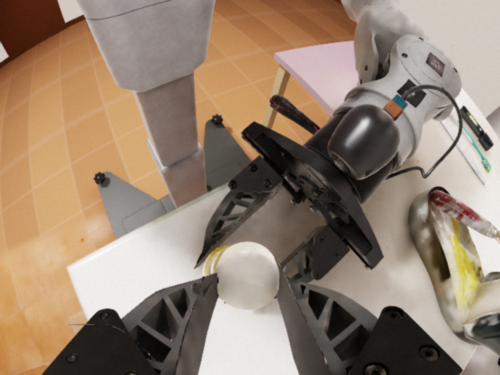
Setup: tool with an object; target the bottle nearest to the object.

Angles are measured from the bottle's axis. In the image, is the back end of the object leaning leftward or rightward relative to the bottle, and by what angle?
Leftward, 5°

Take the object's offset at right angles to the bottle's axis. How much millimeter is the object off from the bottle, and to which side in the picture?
4.8 mm to the right

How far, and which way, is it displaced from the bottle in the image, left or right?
4.8 mm right

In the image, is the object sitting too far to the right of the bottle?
Yes

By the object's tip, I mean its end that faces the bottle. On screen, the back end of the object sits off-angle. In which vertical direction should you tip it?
Up

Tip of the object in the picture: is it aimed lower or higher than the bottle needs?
higher

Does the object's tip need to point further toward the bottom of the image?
Yes
